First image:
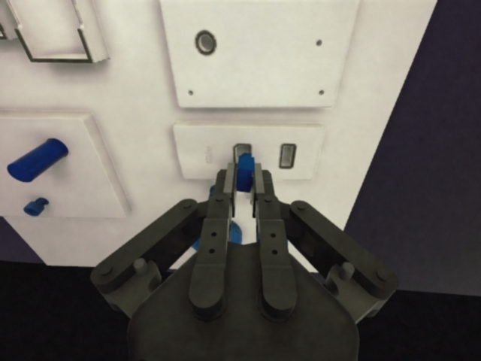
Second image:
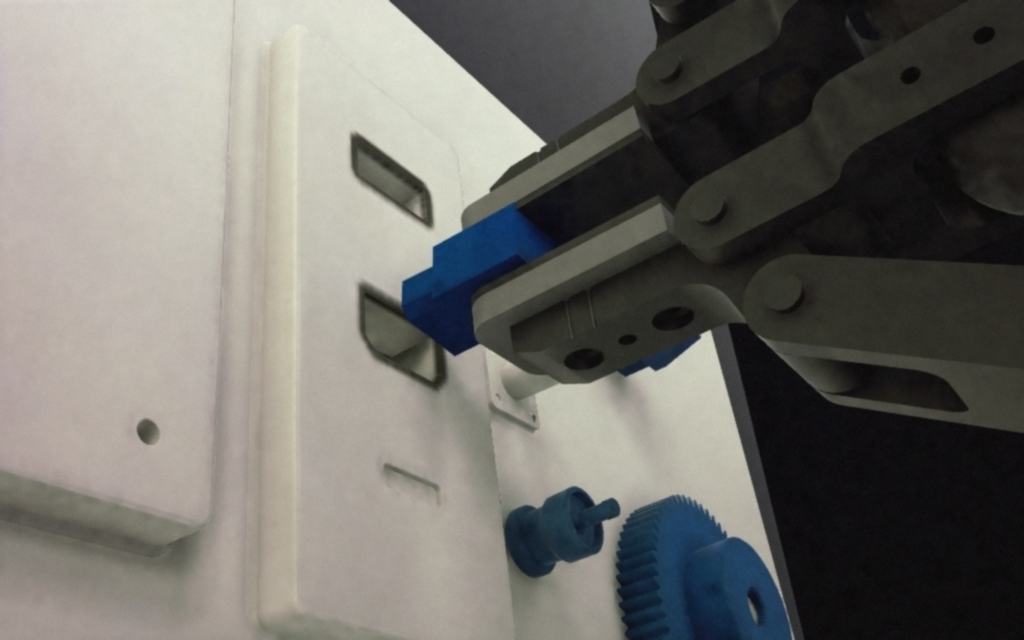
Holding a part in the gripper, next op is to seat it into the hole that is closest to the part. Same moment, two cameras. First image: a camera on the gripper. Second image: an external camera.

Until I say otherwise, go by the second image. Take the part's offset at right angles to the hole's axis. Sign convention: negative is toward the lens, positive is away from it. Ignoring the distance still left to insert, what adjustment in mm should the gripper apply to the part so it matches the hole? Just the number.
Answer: -3.2

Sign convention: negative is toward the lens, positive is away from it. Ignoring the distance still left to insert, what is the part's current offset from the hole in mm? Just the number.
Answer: 3.2

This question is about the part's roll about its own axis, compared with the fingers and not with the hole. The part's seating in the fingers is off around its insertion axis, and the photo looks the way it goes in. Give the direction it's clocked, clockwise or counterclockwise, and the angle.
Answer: clockwise, 8°

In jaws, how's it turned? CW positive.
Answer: +8°

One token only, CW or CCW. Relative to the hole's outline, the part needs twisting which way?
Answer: CCW

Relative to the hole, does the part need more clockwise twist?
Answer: No.
